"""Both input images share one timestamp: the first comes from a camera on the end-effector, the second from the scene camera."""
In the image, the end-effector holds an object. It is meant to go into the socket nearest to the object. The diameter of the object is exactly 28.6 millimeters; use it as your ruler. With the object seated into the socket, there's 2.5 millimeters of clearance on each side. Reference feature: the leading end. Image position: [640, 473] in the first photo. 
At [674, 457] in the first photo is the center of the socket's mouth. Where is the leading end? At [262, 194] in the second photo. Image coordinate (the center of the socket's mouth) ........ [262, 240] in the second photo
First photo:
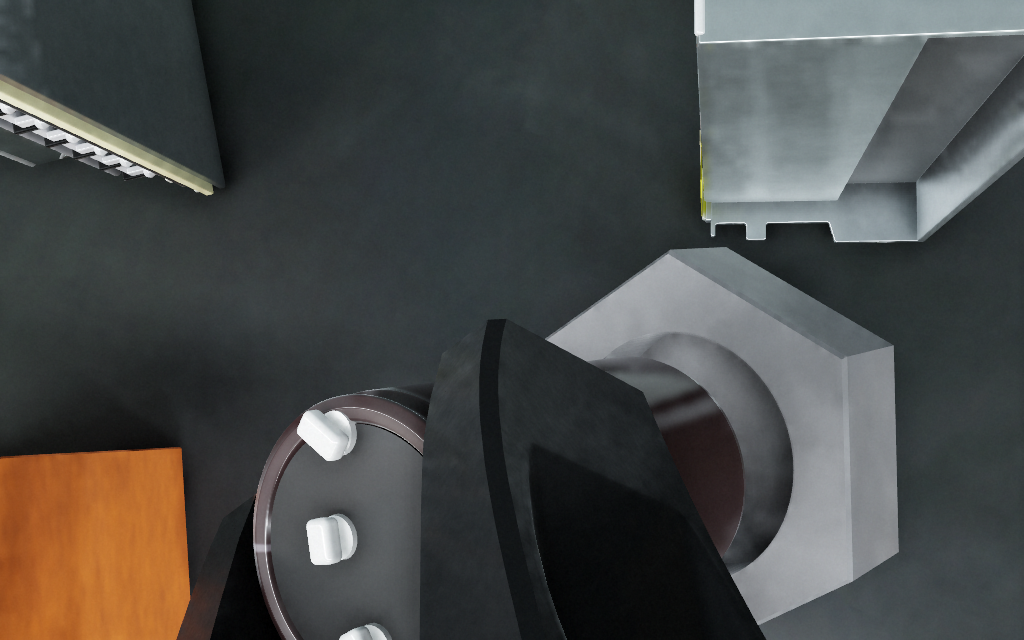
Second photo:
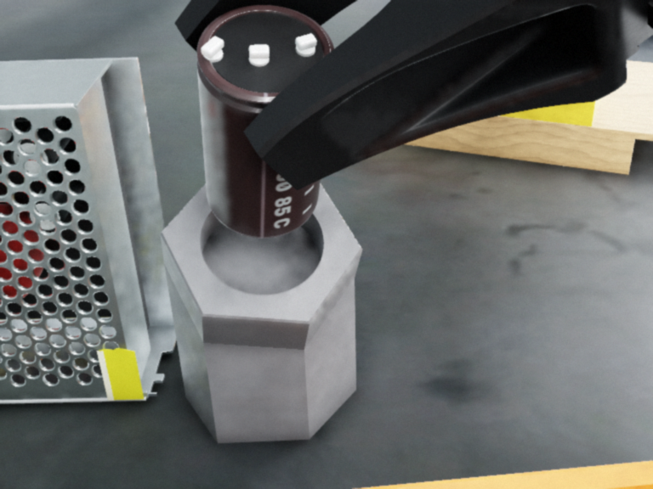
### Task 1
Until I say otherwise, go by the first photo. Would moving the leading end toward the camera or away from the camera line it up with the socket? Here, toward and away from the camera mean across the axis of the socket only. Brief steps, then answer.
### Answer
The first photo: leading end at [640, 473], socket at [674, 457]
The second photo: leading end at [262, 194], socket at [262, 240]
Let g be the gap along the axis, d the offset away from the first photo's camera, and s the offset downward in the first photo
s ≈ 0.6 mm
In the first photo it looks 4.5 mm out along the axis: 0.51 g + 0.86 d = 4.5
In the second photo it looks 11.9 mm out along the axis: 0.53 g - 0.8 d + 0.28 s = 11.9
Solving: g = 15.8 mm, d = -4.2 mm
Answer: Away

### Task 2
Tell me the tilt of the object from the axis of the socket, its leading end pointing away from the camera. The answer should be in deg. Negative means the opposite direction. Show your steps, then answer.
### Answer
Leading end at [640, 473]
50 mm back along its center line: [359, 555]
If it were straight, that would be at [351, 568]
The difference has a component of 10.4 px toward the camera
At about 8.01 px/mm, that's 10.4 / 8.01 = 1.3 mm
Its rear end leans asin(1.3 / 50) = 1° that way, so its leading end points away from the camera
Answer: +1

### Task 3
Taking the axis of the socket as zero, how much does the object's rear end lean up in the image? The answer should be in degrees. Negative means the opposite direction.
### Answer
+1
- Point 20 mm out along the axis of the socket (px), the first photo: [593, 483]
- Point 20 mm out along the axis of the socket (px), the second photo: [265, 198]
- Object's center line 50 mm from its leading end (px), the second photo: [266, 49]
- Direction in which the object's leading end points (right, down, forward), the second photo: [-0.08, 0.54, 0.84]
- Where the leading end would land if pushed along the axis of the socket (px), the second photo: [260, 227]
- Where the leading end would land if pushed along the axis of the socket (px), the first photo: [702, 453]
